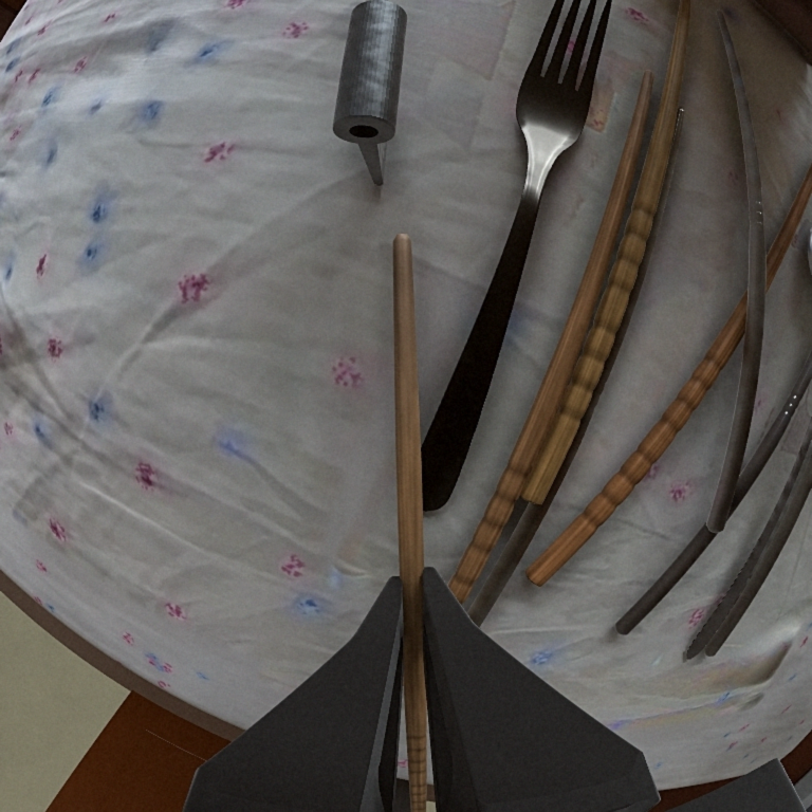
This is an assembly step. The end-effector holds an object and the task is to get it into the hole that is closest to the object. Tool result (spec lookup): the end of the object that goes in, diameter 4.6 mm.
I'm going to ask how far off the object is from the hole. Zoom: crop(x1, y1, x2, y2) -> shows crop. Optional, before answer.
crop(240, 20, 570, 350)
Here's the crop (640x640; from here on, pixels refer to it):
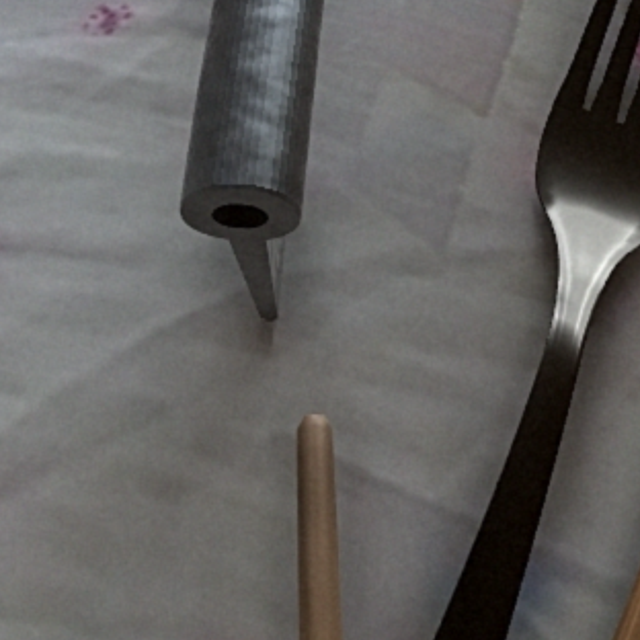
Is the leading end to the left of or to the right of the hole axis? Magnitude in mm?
10.1 mm right
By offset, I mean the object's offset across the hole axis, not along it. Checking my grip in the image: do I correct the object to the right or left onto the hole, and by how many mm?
Left, 10.1 mm
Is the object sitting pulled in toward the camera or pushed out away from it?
Pushed out away from the camera, 1.8 mm.
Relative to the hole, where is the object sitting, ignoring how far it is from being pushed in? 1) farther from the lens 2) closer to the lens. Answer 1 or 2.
1
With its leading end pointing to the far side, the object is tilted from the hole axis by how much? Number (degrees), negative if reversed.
-1
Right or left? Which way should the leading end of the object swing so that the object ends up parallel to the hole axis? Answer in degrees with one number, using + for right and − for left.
6
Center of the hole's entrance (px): (240, 216)
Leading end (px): (313, 416)
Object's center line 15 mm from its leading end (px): (318, 551)
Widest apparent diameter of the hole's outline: 56 px
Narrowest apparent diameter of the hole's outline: 24 px
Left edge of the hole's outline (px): (211, 215)
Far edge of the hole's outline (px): (240, 228)
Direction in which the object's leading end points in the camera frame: [-0.03, -0.98, -0.20]
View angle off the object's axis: 78 degrees
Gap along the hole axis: 23.2 mm
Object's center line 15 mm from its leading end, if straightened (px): (303, 551)
